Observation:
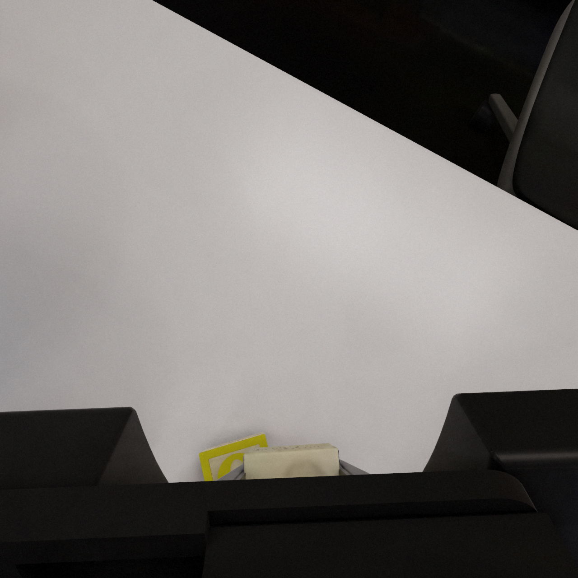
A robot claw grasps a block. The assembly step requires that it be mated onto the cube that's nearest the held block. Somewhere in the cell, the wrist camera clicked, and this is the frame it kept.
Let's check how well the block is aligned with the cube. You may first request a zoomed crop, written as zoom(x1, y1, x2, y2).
zoom(130, 248, 460, 578)
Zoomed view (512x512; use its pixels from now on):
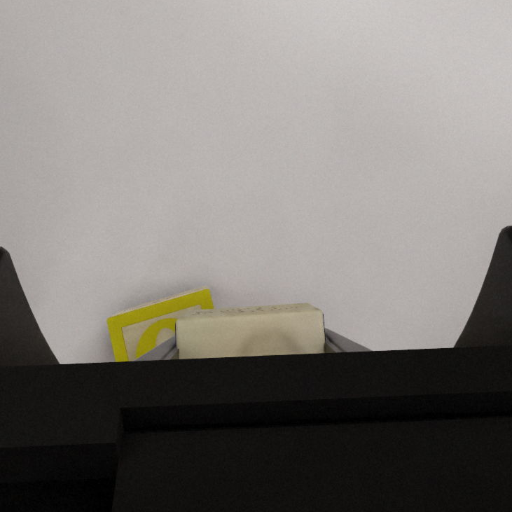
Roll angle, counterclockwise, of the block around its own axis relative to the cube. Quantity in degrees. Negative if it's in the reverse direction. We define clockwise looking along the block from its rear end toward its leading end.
-12
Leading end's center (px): (252, 373)
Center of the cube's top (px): (170, 357)
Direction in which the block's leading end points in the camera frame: [0.00, 0.28, 0.96]
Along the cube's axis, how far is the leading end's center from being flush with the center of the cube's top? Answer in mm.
Unclear from nearly end-on: probably 29 to 50 mm. A side view would help.
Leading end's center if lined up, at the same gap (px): (165, 377)
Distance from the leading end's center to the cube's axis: 19.6 mm
